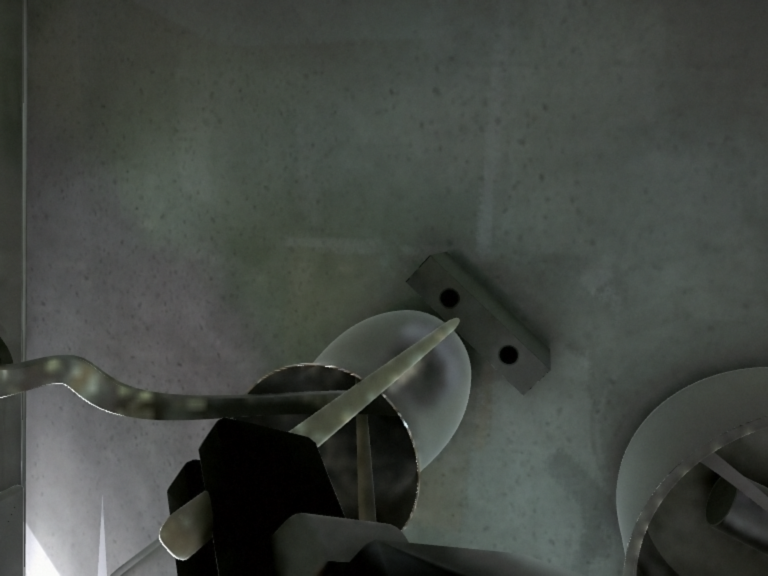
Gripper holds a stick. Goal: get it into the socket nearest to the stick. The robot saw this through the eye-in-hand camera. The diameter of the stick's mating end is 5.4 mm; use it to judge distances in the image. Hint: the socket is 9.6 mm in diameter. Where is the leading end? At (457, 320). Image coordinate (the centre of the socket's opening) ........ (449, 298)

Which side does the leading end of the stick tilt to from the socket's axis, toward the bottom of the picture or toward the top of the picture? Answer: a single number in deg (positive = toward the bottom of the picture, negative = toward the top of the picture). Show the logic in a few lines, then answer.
Leading end at (457, 320)
50 mm back along its center line: (437, 336)
If it were straight, that would be at (440, 337)
The difference has a component of 1.4 px toward the top of the picture
At about 2.23 px/mm, that's 1.4 / 2.23 = 0.6 mm
Its back end leans asin(0.6 / 50) = 1° that way, so its leading end points toward the bottom of the picture
So: 1
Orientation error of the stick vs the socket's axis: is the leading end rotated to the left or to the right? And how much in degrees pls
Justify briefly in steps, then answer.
Leading end at (457, 320)
50 mm back along its center line: (437, 336)
If it were straight, that would be at (440, 337)
The difference has a component of 3.3 px to the left
At about 2.24 px/mm, that's 3.3 / 2.24 = 1.5 mm
Its back end leans asin(1.5 / 50) = 2° that way, so its leading end points to the right
So: 2° right
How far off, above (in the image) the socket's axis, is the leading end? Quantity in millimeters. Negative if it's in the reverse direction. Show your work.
Leading end at (457, 320), socket at (449, 298)
Gap along the axis ≈ 9.5 mm
Pushed straight in, it lands at (460, 317)
Its miss has a component of 18.6 px toward the bottom of the picture
Scale that way ≈ 1.83 px/mm
Offset = 18.6 / 1.83 = 10.2 mm
So: -10.2
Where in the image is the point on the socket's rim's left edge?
(440, 298)
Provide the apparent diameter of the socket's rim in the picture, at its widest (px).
18
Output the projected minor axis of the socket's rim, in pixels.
17
